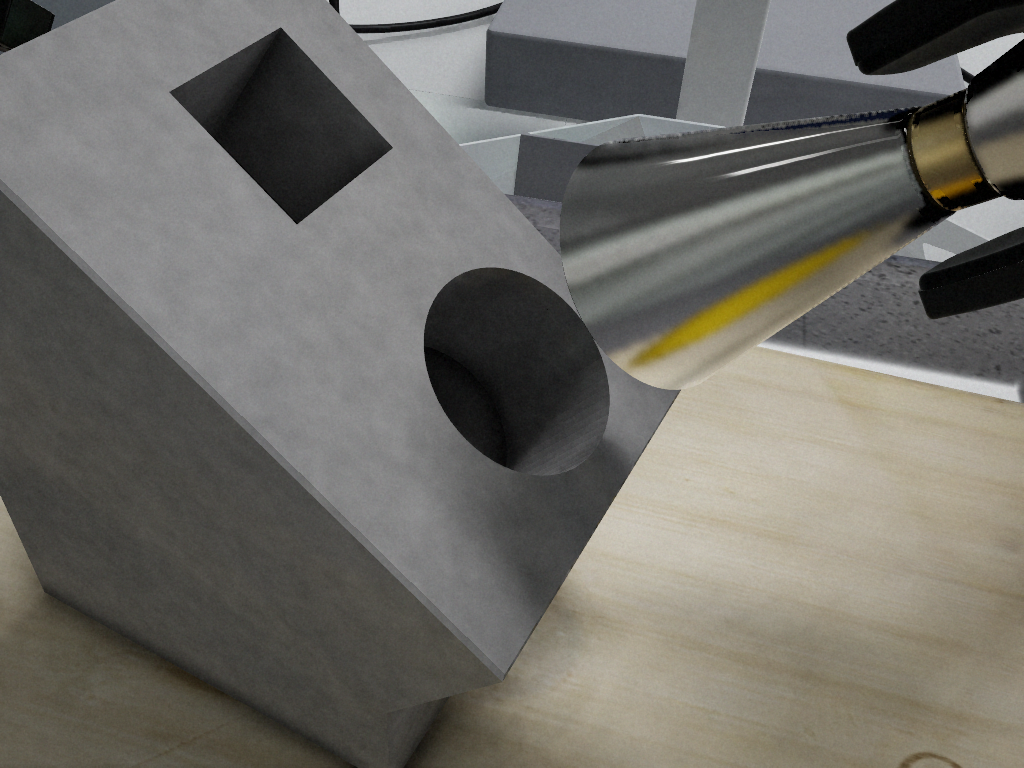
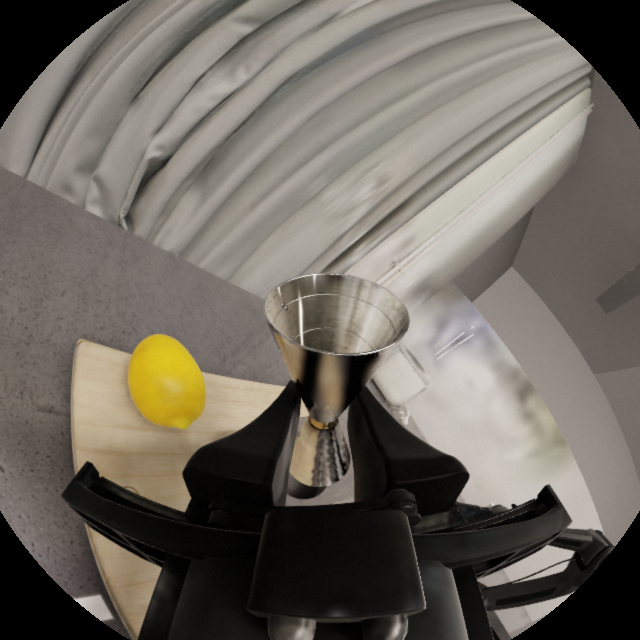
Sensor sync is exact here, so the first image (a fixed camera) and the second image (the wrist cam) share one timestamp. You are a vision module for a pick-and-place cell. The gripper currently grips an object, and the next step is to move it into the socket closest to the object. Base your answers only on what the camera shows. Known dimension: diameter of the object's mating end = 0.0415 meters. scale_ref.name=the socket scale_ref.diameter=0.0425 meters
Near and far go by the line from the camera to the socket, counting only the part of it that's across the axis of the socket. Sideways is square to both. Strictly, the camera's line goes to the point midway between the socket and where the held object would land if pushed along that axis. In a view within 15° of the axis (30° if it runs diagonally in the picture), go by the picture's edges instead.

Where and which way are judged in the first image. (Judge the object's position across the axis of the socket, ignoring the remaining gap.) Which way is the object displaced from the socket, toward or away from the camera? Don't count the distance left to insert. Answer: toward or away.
away
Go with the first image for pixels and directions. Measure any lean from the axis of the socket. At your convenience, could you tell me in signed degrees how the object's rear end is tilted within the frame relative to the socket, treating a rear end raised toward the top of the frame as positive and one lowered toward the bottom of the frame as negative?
-11°
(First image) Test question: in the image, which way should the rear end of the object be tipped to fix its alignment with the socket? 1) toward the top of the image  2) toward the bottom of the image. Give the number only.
1
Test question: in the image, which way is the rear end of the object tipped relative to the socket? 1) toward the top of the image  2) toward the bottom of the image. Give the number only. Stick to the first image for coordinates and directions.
2
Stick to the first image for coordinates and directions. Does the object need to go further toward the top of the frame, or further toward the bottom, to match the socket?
Further toward the bottom
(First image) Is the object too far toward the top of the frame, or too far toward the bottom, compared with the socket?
Too far toward the top
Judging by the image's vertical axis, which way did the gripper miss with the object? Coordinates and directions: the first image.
Up
